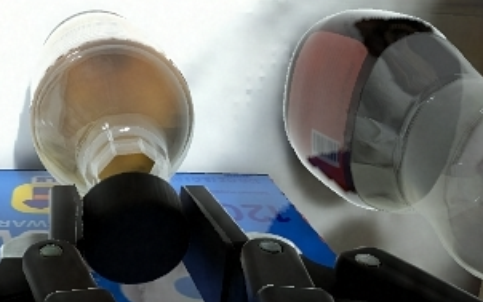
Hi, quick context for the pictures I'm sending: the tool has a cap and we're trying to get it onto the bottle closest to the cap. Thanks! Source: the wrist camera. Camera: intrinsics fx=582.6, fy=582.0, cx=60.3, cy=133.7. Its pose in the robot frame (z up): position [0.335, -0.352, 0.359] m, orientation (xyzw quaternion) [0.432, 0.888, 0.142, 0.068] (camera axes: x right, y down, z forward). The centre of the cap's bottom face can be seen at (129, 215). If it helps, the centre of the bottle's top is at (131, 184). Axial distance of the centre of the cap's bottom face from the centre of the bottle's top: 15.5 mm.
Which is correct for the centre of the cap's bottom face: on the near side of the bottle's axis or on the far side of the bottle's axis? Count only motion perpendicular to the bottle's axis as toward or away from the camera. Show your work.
Leading end at (129, 215), bottle at (131, 184)
Gap along the axis ≈ 15.5 mm
Pushed straight on, it lands at (123, 193)
Its miss has a component of 5.7 px to the far side
Scale that way ≈ 2.98 px/mm
Offset = 5.7 / 2.98 = 1.9 mm
=> Far side
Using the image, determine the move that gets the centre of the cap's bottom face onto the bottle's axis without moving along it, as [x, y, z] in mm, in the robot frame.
[-3.7, 0.3, 0.0]
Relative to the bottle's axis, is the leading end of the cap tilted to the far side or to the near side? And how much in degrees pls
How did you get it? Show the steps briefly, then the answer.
Leading end at (129, 215)
10 mm back along its center line: (135, 238)
If it were straight, that would be at (133, 232)
The difference has a component of 6.6 px to the far side
At about 3.34 px/mm, that's 6.6 / 3.34 = 2.0 mm
Its back end leans asin(2.0 / 10) = 12° that way, so its leading end points to the near side
=> Near side, 12°
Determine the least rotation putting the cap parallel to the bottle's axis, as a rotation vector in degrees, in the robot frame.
[10, -6, 0]
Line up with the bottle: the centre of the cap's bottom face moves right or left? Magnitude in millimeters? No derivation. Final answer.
Right, 3.2 mm
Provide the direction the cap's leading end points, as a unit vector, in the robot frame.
[-0.11, -0.16, -0.98]
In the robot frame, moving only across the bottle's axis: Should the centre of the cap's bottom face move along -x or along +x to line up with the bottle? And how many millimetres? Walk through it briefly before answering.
Move right ≈ 3.2 mm, along [-0.81, 0.58, 0.00]
Move to the far side ≈ -1.9 mm, along [0.58, 0.81, 0.00]
x: 3.2 × -0.81 + -1.9 × 0.58 = -3.7 mm
=> -x, 3.7 mm
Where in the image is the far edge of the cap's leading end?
(140, 254)
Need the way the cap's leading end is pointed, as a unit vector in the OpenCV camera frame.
[-0.06, -0.48, 0.87]
